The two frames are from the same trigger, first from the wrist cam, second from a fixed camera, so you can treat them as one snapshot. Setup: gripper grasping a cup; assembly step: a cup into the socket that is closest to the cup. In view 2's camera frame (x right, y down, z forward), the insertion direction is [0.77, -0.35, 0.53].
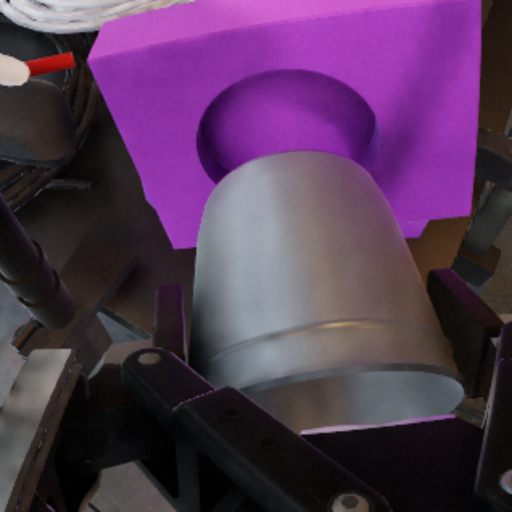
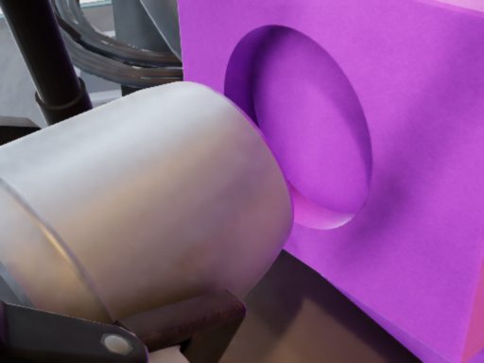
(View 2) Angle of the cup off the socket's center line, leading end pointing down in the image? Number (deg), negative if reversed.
-10
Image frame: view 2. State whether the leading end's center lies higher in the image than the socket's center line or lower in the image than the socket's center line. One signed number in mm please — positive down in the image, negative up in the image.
2
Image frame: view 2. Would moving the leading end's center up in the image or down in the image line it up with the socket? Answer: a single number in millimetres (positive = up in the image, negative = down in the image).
2
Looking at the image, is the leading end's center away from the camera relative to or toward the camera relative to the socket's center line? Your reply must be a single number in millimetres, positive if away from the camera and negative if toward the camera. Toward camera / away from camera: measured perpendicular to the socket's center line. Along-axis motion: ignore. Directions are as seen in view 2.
2
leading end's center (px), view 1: (291, 206)
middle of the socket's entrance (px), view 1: (288, 147)
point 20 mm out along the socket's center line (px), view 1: (289, 186)
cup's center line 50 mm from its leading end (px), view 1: (314, 348)
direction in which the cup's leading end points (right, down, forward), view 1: [-0.05, -0.83, 0.56]
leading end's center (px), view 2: (221, 169)
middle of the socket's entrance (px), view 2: (289, 131)
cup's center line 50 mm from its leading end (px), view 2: (79, 268)
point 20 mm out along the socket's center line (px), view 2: (239, 152)
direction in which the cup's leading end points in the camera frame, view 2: [0.69, -0.50, 0.52]
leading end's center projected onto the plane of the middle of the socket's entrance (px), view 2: (289, 139)
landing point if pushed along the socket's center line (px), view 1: (289, 153)
